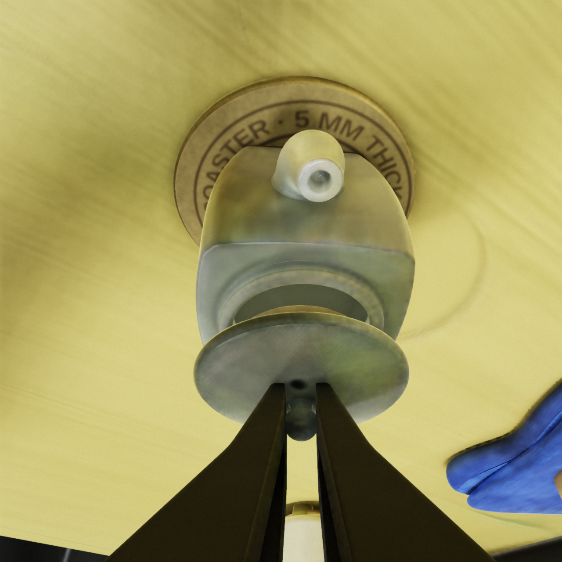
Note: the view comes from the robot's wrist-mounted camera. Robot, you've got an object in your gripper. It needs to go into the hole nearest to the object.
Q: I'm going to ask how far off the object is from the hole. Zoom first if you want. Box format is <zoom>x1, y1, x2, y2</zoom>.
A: <zoom>140, 180, 420, 460</zoom>
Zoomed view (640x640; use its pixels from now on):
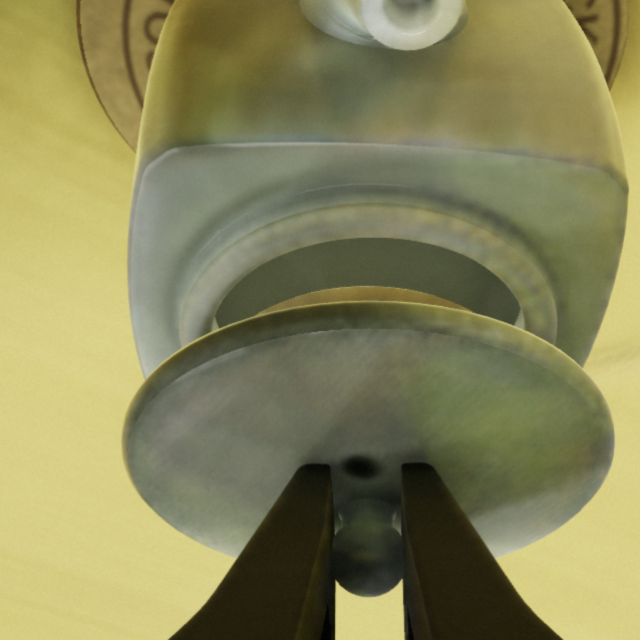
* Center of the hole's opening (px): (368, 352)
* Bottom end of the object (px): (364, 379)
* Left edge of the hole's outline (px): (208, 356)
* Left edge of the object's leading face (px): (214, 382)
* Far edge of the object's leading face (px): (367, 458)
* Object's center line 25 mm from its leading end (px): (368, 576)
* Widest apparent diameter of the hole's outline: 321 px
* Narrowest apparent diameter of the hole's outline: 199 px
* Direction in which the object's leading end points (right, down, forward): [0.01, -0.73, 0.68]
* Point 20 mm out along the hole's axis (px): (373, 490)
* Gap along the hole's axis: 6.7 mm
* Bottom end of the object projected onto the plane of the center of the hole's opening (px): (363, 336)
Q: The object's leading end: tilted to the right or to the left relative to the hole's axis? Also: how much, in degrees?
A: 0°
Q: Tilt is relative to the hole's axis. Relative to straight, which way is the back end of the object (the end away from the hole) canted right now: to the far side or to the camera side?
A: Far side
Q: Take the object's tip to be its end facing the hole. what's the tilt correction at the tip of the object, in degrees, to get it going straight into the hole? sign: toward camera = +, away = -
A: -2°
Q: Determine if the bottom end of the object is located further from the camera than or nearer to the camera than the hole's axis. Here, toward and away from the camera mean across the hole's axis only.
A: Nearer
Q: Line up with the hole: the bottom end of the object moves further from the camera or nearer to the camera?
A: Further
